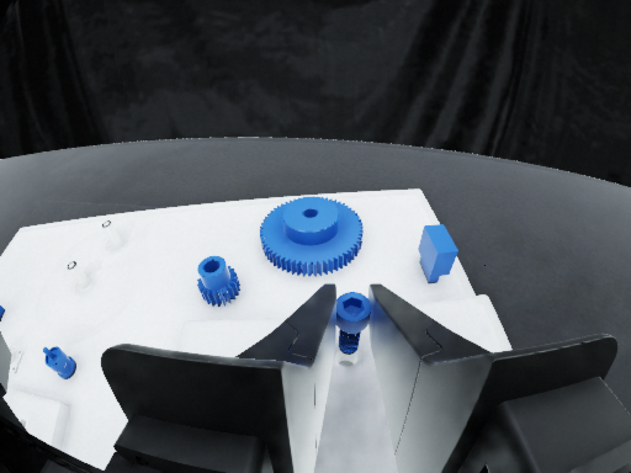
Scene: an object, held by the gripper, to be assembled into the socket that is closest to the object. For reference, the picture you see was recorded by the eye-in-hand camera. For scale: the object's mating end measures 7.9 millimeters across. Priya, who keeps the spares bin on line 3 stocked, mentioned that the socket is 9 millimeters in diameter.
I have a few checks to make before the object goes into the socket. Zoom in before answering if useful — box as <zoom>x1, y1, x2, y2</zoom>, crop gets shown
<zoom>280, 260, 410, 390</zoom>
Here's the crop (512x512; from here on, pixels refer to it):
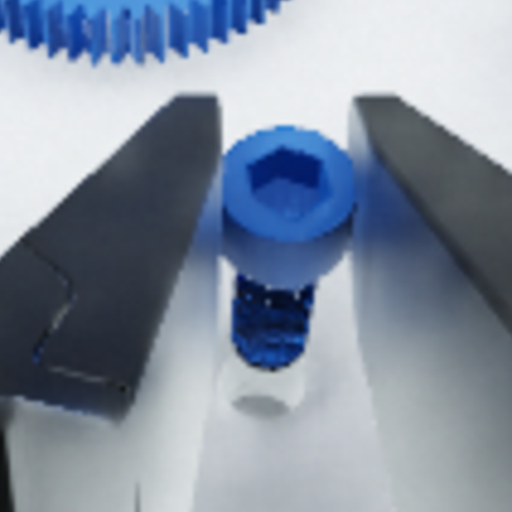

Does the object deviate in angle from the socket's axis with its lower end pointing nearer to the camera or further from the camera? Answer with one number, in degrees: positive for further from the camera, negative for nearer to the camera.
-1

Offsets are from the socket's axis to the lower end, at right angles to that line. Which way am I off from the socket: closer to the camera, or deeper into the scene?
Deeper into the scene.

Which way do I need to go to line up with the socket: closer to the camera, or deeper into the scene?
Closer to the camera.

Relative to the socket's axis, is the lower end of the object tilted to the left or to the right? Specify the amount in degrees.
0°
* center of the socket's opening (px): [263, 379]
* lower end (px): [268, 337]
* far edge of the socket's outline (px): [268, 341]
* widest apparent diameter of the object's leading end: 78 px
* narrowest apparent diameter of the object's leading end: 67 px
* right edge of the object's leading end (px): [307, 341]
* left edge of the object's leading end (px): [229, 333]
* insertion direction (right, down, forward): [0.03, 0.74, 0.68]
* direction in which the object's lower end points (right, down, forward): [0.02, 0.75, 0.66]
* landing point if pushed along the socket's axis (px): [265, 361]
